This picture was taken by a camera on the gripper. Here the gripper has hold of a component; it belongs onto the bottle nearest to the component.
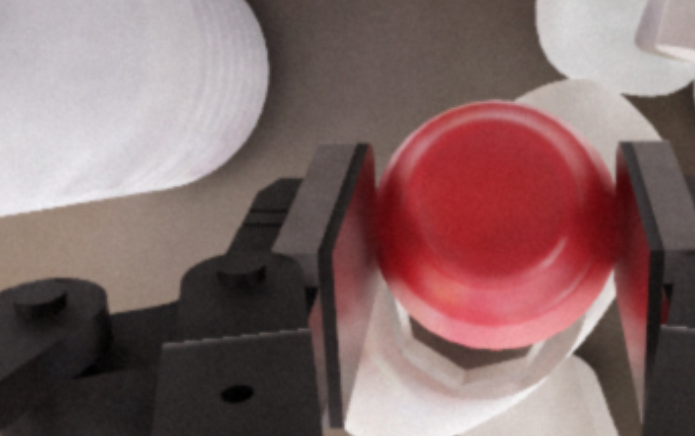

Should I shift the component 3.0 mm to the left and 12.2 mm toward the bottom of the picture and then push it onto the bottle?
No. Tilt the component's rear end 10° toward the bottom of the picture, pivoting on its leading end. Then make that move, and slide it straight on.
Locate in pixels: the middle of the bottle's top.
(477, 299)
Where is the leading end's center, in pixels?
(496, 223)
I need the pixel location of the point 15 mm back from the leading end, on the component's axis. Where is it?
(494, 212)
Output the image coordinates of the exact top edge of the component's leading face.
(496, 101)
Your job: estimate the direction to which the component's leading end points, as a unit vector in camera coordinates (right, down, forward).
[0.00, 0.14, 0.99]
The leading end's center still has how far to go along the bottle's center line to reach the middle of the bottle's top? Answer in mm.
Can't tell exactly when looking along the axis: about 0 to 19 mm. A look from the side would settle it.
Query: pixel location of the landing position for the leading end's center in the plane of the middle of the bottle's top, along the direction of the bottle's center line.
(497, 218)
